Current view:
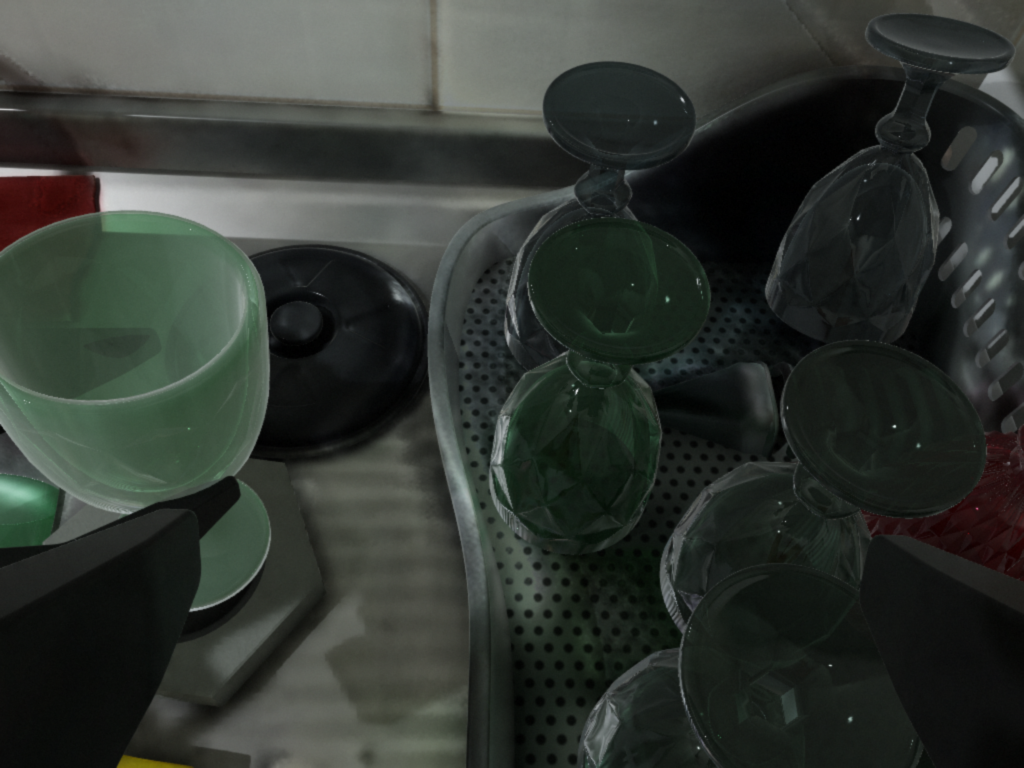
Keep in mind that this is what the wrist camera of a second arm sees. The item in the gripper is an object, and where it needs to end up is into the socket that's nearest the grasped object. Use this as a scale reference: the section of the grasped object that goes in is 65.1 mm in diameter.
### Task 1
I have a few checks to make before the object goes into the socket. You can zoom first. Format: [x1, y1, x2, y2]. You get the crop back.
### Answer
[0, 140, 610, 750]
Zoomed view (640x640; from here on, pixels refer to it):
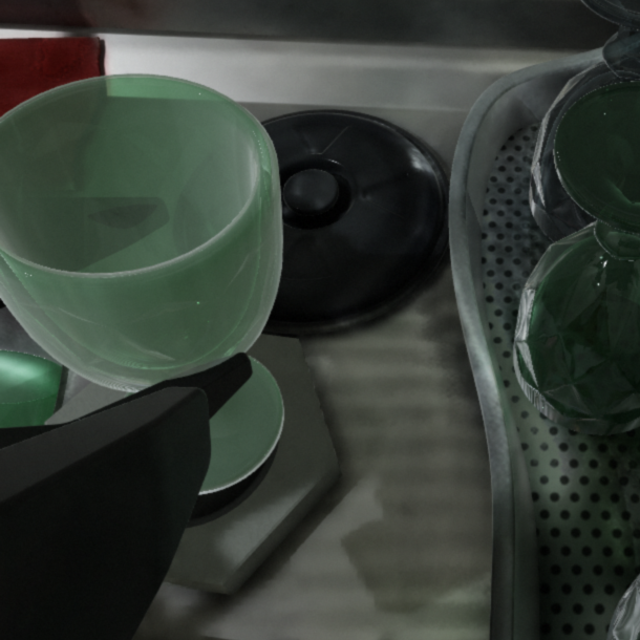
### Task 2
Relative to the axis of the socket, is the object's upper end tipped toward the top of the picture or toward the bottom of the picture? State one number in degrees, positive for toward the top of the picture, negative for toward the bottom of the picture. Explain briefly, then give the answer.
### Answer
Leading end at x=203, y=420
50 mm back along its center line: x=182, y=358
If it were straight, that would be at x=167, y=367
The difference has a component of 9.8 px toward the top of the picture
At about 2.51 px/mm, that's 9.8 / 2.51 = 3.9 mm
Its upper end leans asin(3.9 / 50) = 4° that way, so its leading end points toward the bottom of the picture
Answer: 4
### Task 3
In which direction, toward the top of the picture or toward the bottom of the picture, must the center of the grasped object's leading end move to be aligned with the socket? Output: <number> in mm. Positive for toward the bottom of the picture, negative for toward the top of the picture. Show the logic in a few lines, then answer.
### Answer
Leading end at x=203, y=420, socket at x=190, y=441
Gap along the axis ≈ 13.7 mm
Pushed straight in, it lands at x=211, y=432
Its miss has a component of 8.9 px toward the top of the picture
Scale that way ≈ 2.27 px/mm
Offset = 8.9 / 2.27 = 3.9 mm
Answer: 3.9
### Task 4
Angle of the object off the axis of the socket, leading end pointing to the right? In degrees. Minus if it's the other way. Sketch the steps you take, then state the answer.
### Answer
Leading end at x=203, y=420
50 mm back along its center line: x=182, y=358
If it were straight, that would be at x=167, y=367
The difference has a component of 12.6 px to the right
At about 2.75 px/mm, that's 12.6 / 2.75 = 4.6 mm
Its upper end leans asin(4.6 / 50) = 5° that way, so its leading end points to the left
Answer: -5
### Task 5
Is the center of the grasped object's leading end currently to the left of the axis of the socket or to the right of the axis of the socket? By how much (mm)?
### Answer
Right, 8.2 mm
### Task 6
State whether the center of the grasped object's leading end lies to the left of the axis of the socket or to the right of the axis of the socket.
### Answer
Right
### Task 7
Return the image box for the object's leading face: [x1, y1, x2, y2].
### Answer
[118, 353, 284, 495]
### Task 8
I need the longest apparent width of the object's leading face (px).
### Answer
170 px
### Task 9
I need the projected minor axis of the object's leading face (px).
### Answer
136 px
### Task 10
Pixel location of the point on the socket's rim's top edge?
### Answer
x=207, y=368
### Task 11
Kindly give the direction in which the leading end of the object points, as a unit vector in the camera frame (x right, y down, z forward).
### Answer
[-0.15, 0.61, 0.78]
